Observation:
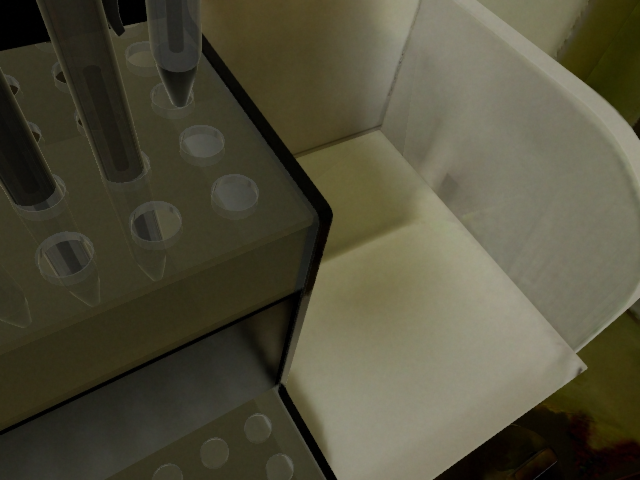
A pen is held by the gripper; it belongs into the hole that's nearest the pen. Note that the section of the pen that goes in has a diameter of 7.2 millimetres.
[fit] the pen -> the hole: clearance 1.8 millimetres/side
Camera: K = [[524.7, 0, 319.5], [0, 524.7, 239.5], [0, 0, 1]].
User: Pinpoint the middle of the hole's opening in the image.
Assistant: (201, 141)

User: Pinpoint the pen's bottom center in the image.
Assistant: (179, 104)

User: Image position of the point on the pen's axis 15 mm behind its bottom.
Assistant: (176, 55)

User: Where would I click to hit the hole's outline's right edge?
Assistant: (222, 140)

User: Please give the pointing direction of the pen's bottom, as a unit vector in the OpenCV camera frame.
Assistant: [-0.19, 0.47, 0.86]

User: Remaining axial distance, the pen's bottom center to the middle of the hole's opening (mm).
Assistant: 13.5 mm

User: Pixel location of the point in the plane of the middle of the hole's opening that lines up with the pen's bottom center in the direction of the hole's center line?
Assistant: (183, 144)

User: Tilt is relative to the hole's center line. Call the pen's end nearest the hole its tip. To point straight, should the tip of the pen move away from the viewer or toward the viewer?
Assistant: toward

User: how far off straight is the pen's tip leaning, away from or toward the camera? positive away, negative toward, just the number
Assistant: +6.7°

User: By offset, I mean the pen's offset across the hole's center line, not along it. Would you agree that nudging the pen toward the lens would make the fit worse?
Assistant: Yes

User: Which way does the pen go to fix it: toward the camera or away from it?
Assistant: Away from the camera, 1.1 mm.

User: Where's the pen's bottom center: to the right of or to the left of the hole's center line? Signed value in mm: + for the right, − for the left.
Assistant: -4.8

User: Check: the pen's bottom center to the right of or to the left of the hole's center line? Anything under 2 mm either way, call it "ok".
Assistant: Left

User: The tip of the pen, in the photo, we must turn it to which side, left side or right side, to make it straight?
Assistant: right

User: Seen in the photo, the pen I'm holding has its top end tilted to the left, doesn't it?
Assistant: No
